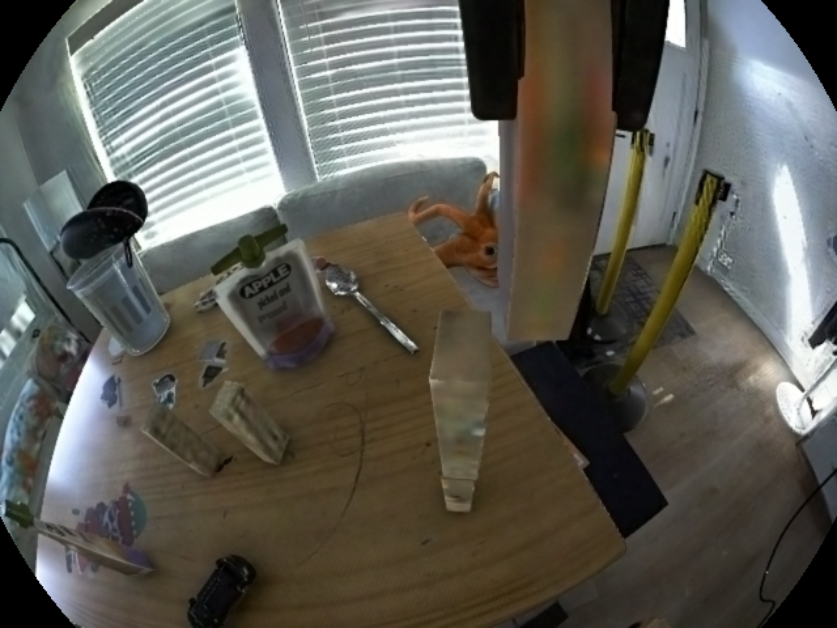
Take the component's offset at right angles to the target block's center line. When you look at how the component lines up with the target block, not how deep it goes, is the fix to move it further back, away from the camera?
No

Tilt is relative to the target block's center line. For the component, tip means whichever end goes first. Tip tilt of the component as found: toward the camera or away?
As found, the tip is tilted 2° away from the camera.

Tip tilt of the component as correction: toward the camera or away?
As correction, the tip should be tilted 2° toward the camera.

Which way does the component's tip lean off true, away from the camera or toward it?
Away

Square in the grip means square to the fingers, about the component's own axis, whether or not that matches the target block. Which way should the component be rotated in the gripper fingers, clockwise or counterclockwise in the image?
Clockwise

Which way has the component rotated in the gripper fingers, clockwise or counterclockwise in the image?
Counterclockwise

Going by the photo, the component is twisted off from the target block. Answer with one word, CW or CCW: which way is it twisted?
CCW

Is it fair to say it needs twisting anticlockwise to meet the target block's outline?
No

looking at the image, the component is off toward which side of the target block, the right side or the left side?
the right side
